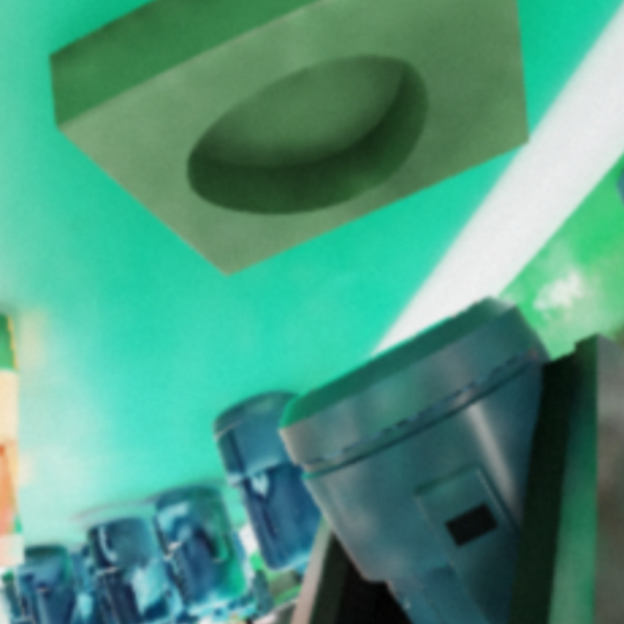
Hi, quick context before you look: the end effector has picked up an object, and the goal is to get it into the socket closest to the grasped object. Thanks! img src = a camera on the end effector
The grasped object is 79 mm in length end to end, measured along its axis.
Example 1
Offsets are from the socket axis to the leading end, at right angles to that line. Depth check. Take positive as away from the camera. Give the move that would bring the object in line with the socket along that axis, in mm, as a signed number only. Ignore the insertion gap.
-2.8
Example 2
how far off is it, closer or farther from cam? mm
farther, 2.8 mm
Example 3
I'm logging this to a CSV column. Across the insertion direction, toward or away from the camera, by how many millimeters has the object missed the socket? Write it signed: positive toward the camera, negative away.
-2.8
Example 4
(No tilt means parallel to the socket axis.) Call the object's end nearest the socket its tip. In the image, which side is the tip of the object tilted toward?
Left
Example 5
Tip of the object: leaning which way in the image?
Left
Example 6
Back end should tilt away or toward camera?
toward
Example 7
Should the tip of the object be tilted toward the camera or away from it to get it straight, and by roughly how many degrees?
Away from the camera, 17.8°
